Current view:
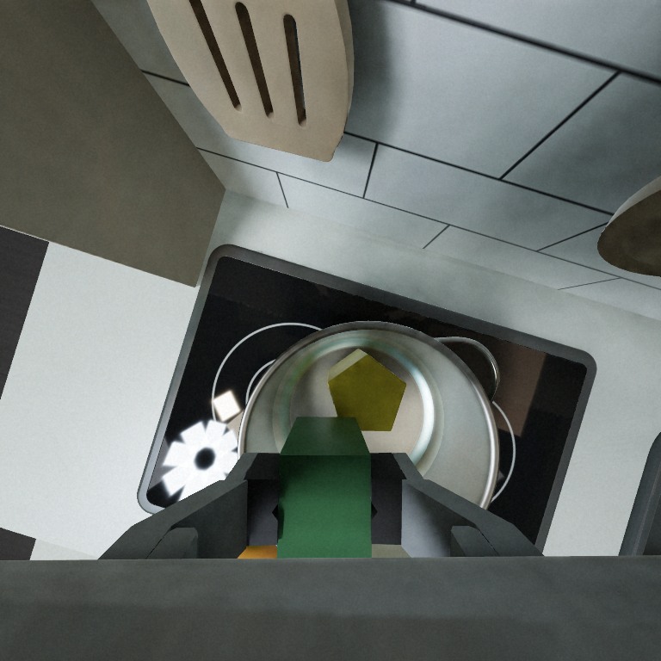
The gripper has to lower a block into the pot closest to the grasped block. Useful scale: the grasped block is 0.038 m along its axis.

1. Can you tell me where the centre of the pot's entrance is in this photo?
(368, 452)

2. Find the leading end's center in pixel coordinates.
(325, 460)

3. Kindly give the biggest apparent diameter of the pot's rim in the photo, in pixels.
251 px

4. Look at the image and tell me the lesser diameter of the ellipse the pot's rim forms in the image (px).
249 px

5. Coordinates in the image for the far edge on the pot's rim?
(386, 577)

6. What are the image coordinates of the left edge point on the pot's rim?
(244, 470)

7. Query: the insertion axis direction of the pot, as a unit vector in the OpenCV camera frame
[0.00, 0.00, 1.00]

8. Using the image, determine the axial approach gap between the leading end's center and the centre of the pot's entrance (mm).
4 mm

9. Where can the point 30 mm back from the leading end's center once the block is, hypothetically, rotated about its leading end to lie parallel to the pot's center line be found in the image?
(324, 513)

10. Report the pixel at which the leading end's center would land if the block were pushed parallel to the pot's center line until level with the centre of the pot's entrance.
(326, 455)

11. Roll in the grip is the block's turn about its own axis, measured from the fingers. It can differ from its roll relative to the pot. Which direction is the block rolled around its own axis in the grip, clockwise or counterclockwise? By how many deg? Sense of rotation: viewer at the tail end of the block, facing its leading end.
Counterclockwise, 0.3°

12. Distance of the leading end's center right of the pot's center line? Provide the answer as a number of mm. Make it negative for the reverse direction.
-19

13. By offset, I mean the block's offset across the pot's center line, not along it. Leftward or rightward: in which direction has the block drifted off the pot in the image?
Leftward

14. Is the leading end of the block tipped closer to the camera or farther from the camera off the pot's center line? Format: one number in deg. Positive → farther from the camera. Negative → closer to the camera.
+4.1

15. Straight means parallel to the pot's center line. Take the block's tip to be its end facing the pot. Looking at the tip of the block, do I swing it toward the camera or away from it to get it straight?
Toward
